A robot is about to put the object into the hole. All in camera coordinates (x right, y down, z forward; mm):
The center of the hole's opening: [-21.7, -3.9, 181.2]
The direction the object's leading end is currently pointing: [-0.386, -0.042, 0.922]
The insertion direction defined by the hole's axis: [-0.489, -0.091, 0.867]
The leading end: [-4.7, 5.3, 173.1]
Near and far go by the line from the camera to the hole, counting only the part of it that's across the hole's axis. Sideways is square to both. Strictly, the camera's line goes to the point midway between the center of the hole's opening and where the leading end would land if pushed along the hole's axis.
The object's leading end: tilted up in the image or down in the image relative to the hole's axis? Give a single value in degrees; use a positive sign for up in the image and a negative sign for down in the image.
-1.4
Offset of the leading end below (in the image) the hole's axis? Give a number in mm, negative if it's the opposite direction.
5
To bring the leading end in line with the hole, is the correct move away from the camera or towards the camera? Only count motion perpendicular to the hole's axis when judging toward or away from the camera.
towards
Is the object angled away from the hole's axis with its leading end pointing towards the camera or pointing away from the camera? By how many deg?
away, 7.1 degrees
